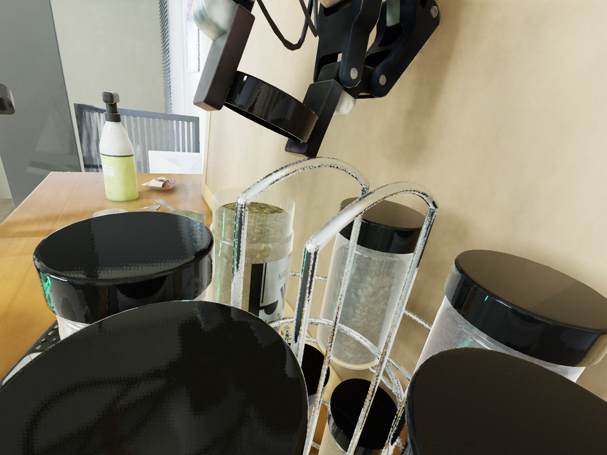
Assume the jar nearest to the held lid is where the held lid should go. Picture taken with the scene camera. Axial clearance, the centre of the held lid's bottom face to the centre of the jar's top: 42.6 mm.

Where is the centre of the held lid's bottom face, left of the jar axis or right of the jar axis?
Right
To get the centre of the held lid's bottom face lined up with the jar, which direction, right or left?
Left
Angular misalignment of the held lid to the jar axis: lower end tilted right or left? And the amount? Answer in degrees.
Left, 18°
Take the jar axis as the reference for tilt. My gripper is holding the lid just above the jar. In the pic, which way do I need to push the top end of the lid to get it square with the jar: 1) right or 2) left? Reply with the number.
2
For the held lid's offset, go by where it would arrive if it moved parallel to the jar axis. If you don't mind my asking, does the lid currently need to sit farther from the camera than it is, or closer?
closer
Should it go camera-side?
Yes.
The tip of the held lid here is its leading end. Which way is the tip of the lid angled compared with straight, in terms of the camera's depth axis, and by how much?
Toward the camera, 7°
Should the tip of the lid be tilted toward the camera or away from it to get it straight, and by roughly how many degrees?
Away from the camera, 7°
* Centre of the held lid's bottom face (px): (262, 123)
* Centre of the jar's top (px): (254, 214)
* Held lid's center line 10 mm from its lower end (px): (271, 102)
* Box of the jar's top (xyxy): [215, 201, 290, 229]
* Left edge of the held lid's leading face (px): (214, 99)
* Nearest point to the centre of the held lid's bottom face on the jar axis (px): (260, 123)
